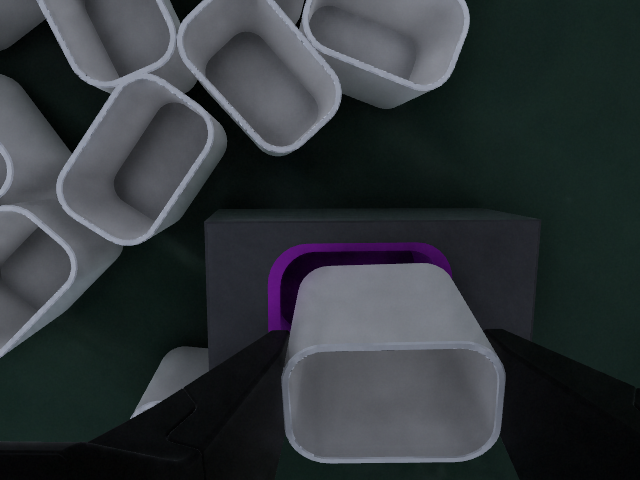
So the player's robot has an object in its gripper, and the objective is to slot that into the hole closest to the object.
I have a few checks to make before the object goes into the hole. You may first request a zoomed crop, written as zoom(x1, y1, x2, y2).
zoom(150, 140, 490, 480)
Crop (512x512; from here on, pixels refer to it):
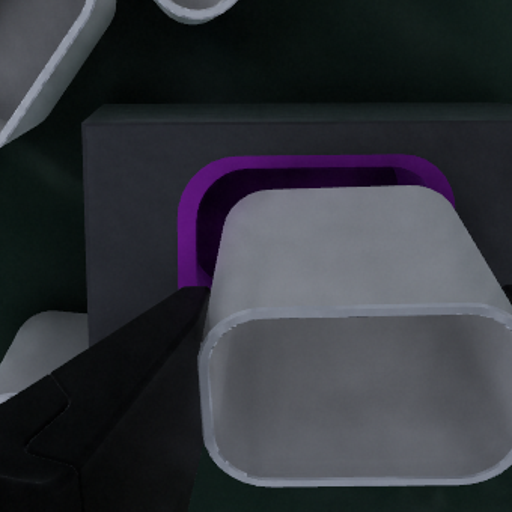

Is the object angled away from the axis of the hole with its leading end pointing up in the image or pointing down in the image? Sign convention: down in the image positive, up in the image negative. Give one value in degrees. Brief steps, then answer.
Leading end at (340, 255)
30 mm back along its center line: (355, 348)
If it were straight, that would be at (387, 317)
The difference has a component of 31.2 px down in the image
At about 6.65 px/mm, that's 31.2 / 6.65 = 4.7 mm
Its tail end leans asin(4.7 / 30) = 9° that way, so its leading end points up in the image
Answer: -9

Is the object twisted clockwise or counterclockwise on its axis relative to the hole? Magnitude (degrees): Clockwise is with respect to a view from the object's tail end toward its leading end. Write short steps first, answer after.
Across its leading end, its midline runs from (224, 258) to (456, 252)
Matched to the hole, that would run from (224, 252) to (456, 258)
So it's rolled about 3° counterclockwise
Answer: 3° counterclockwise

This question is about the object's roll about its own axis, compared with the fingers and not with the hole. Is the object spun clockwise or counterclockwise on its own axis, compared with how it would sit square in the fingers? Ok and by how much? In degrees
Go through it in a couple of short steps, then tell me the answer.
Across its leading end, its midline runs from (224, 258) to (456, 252)
Square in the fingers, that would run from (224, 256) to (456, 254)
So it's rolled about 1° counterclockwise
Answer: 1° counterclockwise
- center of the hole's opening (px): (318, 248)
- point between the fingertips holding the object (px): (339, 320)
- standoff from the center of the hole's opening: 5.2 mm
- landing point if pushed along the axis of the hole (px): (333, 247)
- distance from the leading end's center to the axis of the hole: 3.0 mm
